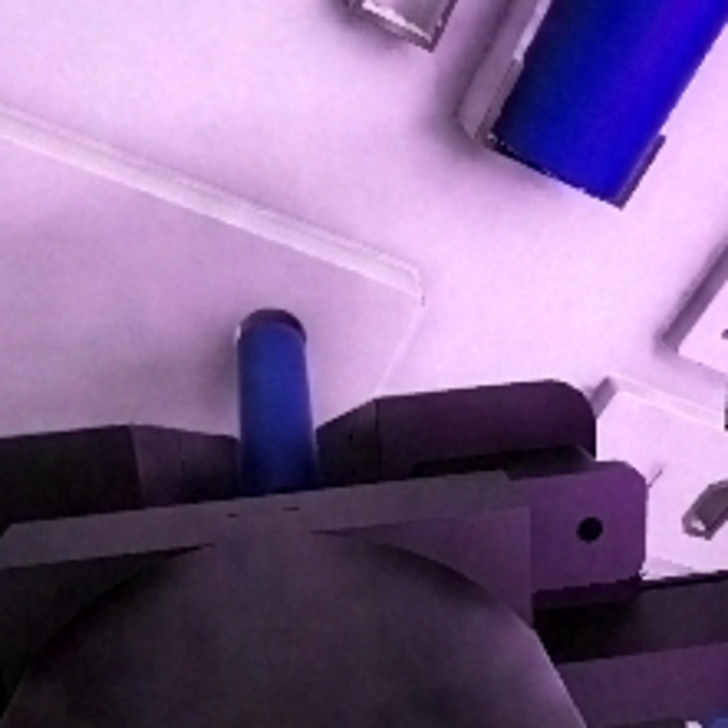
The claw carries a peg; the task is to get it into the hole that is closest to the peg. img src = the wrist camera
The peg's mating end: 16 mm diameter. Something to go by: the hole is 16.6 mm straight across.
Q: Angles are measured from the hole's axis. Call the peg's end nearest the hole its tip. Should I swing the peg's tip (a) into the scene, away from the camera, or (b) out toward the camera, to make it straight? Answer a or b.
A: a

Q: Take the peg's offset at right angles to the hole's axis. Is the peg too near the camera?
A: Yes
